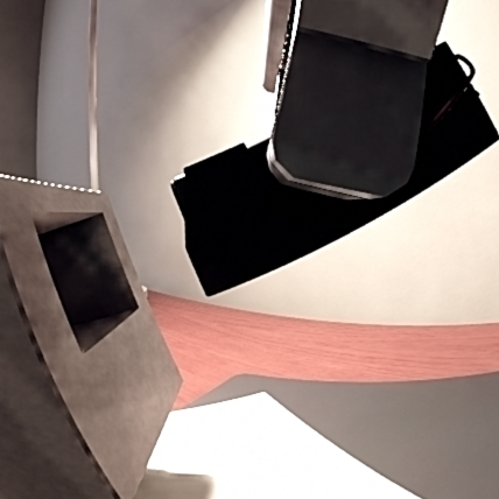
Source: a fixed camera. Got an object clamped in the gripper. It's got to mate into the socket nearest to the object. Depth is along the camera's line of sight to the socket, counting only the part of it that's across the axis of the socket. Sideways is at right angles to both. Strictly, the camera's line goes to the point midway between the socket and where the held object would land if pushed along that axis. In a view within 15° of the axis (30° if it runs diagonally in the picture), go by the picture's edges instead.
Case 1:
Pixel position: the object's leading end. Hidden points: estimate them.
[195, 237]
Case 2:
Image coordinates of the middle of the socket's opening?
[93, 270]
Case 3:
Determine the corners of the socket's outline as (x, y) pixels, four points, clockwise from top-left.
[30, 211], [102, 212], [139, 307], [82, 355]
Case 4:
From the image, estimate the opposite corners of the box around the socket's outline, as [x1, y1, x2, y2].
[30, 211, 139, 355]
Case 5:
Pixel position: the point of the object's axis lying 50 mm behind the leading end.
[425, 124]
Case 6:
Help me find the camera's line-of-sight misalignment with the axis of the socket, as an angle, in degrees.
66 deg
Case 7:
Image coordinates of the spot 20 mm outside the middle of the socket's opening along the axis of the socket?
[189, 238]
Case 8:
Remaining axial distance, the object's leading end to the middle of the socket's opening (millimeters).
21.1 mm
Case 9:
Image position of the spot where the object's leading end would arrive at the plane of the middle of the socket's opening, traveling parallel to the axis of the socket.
[94, 271]
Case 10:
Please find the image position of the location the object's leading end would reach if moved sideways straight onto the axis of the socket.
[194, 236]
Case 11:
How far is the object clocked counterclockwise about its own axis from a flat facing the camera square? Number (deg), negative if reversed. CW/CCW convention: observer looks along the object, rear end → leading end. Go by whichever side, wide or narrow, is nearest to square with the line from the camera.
-1
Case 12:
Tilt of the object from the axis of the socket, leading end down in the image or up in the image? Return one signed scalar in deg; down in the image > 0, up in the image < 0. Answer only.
1
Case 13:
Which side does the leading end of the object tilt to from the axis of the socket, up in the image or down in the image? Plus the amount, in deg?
Down, 1 deg
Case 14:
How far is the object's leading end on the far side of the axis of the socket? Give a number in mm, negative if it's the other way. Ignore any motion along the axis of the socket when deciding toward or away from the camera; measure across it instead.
0.4
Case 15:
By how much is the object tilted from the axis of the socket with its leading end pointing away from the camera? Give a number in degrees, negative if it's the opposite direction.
0
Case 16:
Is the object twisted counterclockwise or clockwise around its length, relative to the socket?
Clockwise
